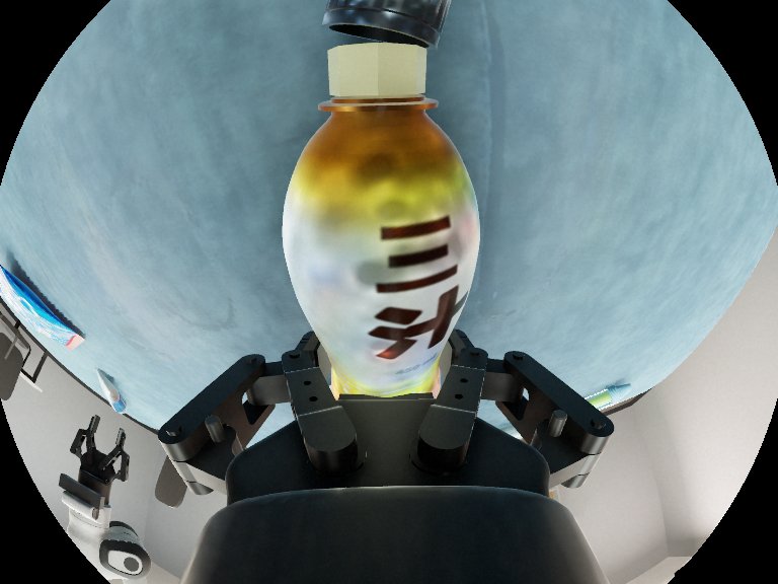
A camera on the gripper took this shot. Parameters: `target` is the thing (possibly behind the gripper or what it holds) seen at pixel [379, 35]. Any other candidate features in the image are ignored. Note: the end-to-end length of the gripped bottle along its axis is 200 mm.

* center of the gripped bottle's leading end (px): [377, 47]
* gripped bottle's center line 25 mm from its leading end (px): [378, 132]
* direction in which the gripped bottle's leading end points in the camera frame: [0.00, -0.71, -0.70]
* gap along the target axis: 3.8 mm
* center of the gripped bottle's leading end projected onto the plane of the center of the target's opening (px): [380, 34]

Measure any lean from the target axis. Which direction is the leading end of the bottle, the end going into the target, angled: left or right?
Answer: left
